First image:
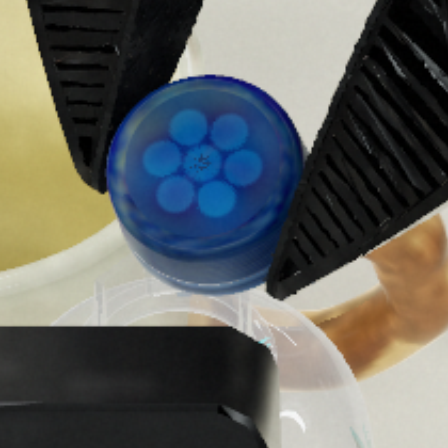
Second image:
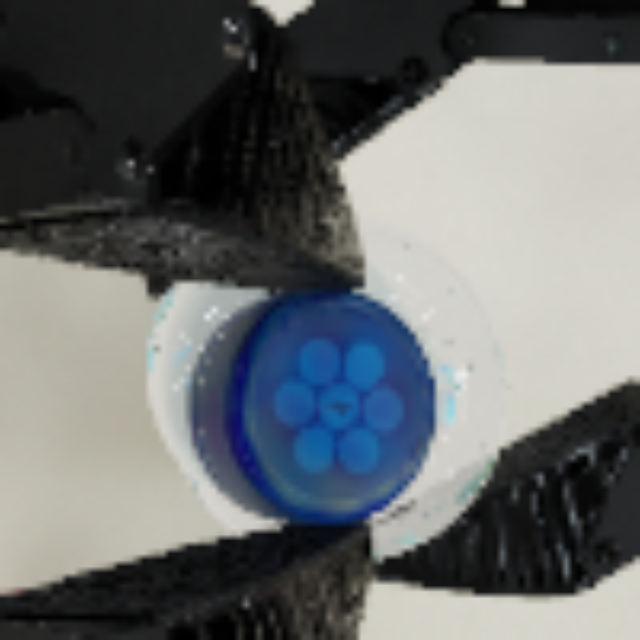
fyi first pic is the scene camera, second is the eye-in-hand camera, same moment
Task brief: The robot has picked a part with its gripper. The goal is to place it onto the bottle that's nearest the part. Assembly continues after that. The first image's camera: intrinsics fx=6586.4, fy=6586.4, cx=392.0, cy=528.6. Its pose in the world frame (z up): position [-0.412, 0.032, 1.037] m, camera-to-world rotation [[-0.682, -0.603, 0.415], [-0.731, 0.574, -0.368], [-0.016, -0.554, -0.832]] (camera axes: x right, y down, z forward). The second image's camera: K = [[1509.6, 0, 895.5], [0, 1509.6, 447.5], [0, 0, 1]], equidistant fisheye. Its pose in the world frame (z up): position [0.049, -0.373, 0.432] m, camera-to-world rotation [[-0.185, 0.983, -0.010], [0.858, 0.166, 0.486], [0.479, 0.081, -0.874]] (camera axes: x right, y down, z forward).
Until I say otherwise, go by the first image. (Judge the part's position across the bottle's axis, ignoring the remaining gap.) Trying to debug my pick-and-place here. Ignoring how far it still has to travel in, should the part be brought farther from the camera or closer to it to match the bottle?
Closer
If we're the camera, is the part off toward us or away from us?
away from us
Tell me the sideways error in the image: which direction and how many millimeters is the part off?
Right, 8.7 mm
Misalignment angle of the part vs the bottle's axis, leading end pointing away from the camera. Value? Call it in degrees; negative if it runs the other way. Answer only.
+15
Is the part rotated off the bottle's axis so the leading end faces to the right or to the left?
right
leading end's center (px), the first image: x=219, y=202
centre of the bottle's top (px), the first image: x=170, y=307
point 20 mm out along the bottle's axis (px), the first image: x=164, y=230
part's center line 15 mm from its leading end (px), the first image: x=204, y=166
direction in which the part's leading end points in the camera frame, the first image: [0.13, 0.31, 0.94]
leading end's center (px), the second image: x=291, y=408
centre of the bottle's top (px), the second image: x=370, y=403
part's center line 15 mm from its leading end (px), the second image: x=334, y=406
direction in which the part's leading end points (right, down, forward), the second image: [-0.71, -0.01, 0.71]
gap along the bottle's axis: 1.30 cm
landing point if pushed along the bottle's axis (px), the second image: x=282, y=403
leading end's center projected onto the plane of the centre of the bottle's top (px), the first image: x=222, y=252
